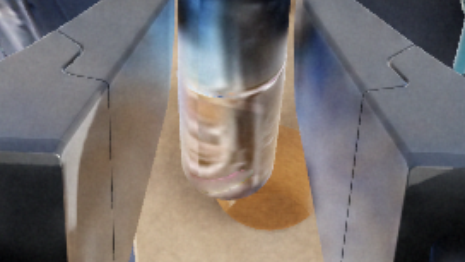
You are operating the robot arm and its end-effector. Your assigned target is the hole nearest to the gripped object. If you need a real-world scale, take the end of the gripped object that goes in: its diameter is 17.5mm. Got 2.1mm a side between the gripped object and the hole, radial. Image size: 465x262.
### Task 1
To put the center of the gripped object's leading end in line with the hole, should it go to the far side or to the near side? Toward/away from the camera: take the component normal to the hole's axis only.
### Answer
near side
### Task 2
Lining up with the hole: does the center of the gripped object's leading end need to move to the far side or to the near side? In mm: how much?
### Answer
2.3 mm to the near side
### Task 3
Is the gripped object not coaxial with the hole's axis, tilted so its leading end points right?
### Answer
no
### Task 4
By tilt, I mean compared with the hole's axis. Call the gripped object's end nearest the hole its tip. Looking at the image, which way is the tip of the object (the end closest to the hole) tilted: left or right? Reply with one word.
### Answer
left
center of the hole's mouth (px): (269, 176)
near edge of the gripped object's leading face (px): (227, 203)
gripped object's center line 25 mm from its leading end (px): (230, 96)
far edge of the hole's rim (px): (269, 124)
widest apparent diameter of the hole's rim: 116 px
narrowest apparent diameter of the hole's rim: 105 px
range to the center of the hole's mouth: 24.0 cm
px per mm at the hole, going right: 5.4
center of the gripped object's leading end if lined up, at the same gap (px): (269, 172)
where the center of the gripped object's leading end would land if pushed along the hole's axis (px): (228, 164)
